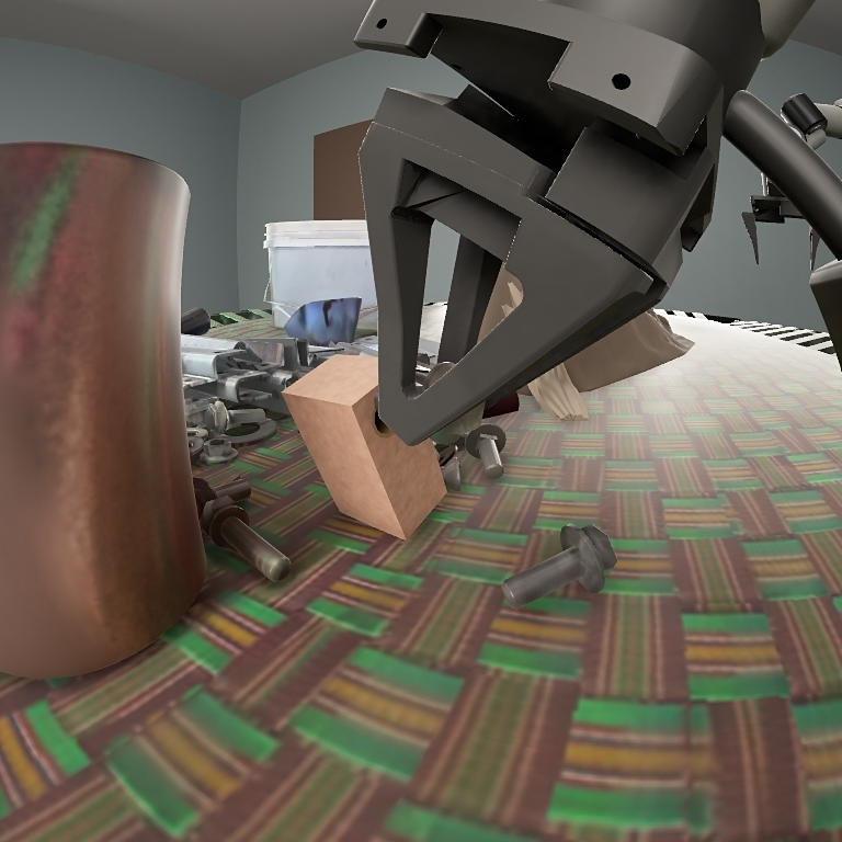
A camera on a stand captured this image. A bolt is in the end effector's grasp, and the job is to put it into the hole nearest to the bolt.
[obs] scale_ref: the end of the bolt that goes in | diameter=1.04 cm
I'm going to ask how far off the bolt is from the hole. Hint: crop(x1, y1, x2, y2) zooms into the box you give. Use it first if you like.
crop(330, 340, 450, 460)
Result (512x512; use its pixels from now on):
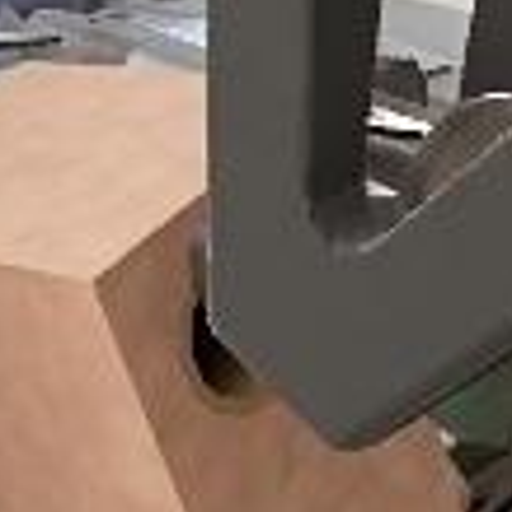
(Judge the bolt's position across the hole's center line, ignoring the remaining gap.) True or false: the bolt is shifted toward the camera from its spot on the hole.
True
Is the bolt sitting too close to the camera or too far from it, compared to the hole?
Too close
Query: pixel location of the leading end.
x=224, y=257
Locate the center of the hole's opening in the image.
x=247, y=323
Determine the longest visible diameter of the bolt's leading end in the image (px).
128 px
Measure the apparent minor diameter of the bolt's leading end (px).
89 px
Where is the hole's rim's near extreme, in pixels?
x=192, y=314
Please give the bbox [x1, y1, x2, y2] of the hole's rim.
[191, 245, 299, 400]
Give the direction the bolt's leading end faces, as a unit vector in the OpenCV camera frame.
[-0.78, -0.06, 0.63]
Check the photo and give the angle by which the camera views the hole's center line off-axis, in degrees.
48°
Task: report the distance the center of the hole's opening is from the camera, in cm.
14.7 cm
